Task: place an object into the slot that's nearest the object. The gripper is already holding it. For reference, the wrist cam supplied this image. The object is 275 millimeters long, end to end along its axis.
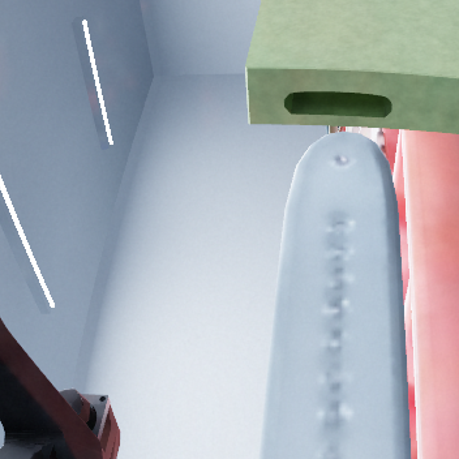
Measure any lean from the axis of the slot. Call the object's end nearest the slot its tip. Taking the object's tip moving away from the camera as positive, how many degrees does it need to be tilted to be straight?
-4°
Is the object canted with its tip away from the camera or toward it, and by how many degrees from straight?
Tip away from the camera, 4°
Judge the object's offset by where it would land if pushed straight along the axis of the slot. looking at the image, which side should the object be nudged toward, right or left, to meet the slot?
left
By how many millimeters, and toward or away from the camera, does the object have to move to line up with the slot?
3.9 mm away from the camera.
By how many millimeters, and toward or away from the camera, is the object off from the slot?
3.9 mm toward the camera.
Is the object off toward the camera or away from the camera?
toward the camera
